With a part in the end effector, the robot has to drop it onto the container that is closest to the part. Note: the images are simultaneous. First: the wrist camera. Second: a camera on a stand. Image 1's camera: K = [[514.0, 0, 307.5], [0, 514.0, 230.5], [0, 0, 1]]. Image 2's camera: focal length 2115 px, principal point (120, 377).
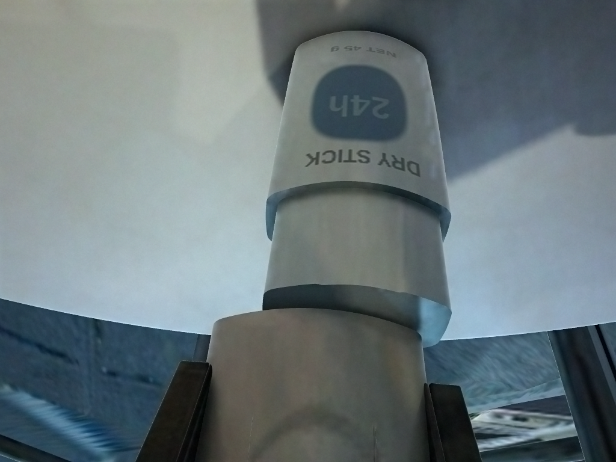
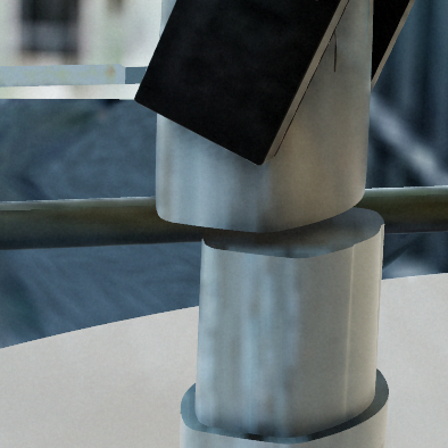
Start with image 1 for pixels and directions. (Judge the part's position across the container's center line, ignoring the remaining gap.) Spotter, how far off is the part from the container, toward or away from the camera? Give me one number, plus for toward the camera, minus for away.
-7.5 mm
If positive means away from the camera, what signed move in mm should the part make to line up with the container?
-7.5 mm
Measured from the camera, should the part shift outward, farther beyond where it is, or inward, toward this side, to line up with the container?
Inward
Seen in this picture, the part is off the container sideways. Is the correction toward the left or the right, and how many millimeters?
Toward the right, 8.0 mm
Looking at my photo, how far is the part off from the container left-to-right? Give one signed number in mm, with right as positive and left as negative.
-8.0 mm
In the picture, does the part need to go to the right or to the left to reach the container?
It needs to go to the right.
